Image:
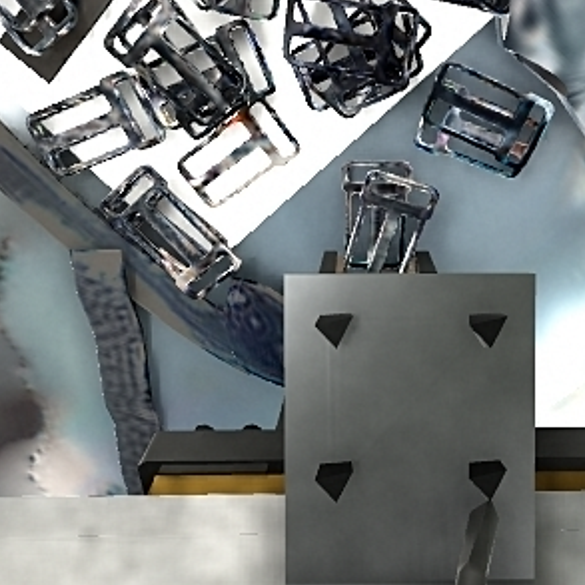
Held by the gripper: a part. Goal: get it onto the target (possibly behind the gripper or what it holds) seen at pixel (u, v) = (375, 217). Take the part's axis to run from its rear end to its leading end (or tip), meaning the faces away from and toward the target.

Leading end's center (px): (386, 234)
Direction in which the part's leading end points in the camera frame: [-0.02, -0.36, 0.93]
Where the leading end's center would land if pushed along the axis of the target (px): (384, 223)

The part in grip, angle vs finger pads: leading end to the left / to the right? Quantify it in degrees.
Can't tell exactly from this view: somewhere between 33° left and 26° right. I'd look again from closer, or from another side.

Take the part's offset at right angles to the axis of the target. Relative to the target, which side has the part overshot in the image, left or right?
Right

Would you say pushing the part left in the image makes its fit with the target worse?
No
